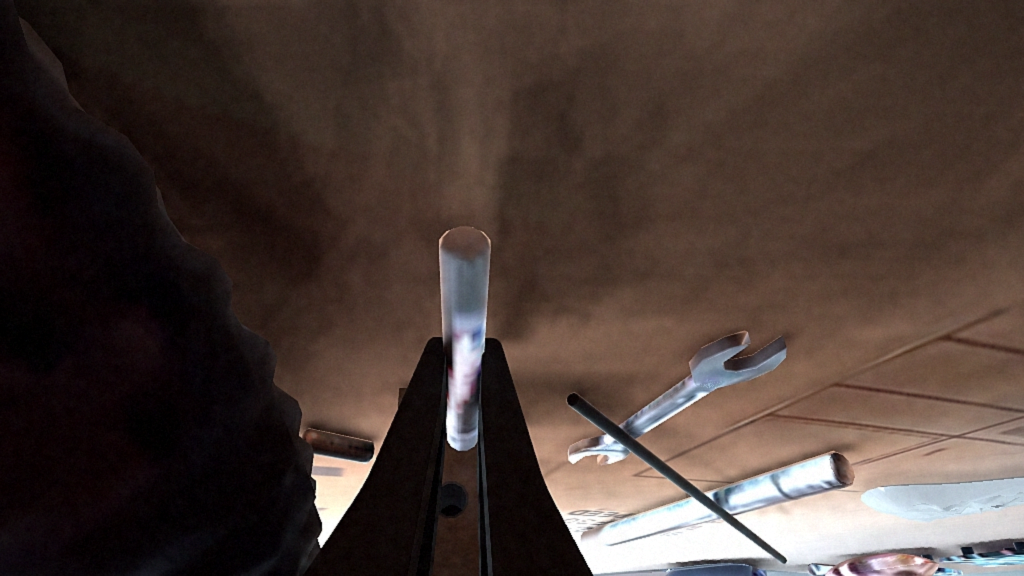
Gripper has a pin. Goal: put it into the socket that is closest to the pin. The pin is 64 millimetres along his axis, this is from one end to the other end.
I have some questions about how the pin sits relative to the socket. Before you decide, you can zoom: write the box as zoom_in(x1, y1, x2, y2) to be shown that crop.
zoom_in(340, 300, 570, 530)
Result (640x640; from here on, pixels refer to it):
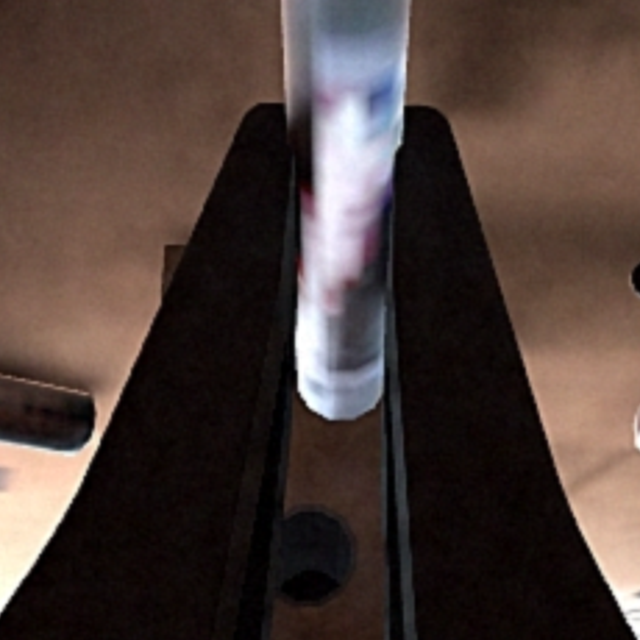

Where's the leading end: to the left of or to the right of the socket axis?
Right

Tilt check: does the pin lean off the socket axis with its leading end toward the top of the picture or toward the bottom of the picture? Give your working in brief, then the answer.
Leading end at (342, 382)
30 mm back along its center line: (344, 191)
If it were straight, that would be at (348, 244)
The difference has a component of 54.7 px toward the top of the picture
At about 13.86 px/mm, that's 54.7 / 13.86 = 3.9 mm
Its tail end leans asin(3.9 / 30) = 7° that way, so its leading end points toward the bottom of the picture
So: Down

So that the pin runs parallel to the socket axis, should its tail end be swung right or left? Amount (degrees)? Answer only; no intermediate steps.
1° right

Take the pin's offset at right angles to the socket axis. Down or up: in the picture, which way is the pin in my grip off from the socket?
up

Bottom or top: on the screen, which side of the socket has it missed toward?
top

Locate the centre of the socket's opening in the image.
(308, 555)

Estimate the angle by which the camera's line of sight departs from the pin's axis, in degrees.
25

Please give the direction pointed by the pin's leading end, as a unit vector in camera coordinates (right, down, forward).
[-0.08, 0.65, 0.75]

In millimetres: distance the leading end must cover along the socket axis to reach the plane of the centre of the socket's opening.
Unclear from nearly end-on: probably 12 to 28 mm. A look from the side would settle it.

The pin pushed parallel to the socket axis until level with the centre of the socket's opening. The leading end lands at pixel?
(338, 461)
